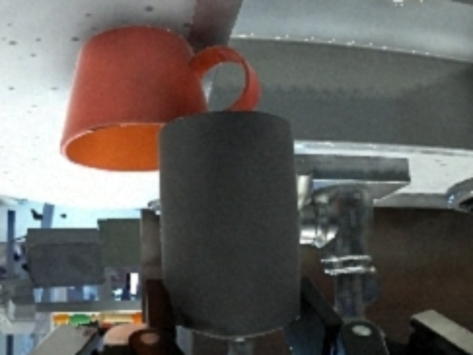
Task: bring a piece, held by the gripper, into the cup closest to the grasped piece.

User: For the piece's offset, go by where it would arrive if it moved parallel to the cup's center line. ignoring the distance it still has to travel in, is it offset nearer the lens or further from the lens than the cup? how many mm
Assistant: nearer the lens, 27.2 mm
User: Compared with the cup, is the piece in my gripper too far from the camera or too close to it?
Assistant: It's too close to the camera.
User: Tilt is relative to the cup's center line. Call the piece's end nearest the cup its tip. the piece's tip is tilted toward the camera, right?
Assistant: yes
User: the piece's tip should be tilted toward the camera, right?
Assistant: no
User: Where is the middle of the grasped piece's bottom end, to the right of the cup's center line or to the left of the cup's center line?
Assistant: right
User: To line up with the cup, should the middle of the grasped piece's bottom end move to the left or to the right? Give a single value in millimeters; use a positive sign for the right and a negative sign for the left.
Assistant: -29.9
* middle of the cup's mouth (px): [138, 151]
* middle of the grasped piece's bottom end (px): [224, 130]
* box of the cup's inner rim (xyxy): [66, 125, 211, 171]
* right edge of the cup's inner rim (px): [211, 148]
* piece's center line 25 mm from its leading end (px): [229, 208]
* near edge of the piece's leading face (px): [230, 109]
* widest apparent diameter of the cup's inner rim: 145 px
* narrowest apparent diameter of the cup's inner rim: 46 px
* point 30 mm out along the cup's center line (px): [140, 231]
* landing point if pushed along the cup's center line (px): [224, 121]
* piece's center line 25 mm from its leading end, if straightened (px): [230, 207]
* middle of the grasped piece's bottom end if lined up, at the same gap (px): [138, 160]
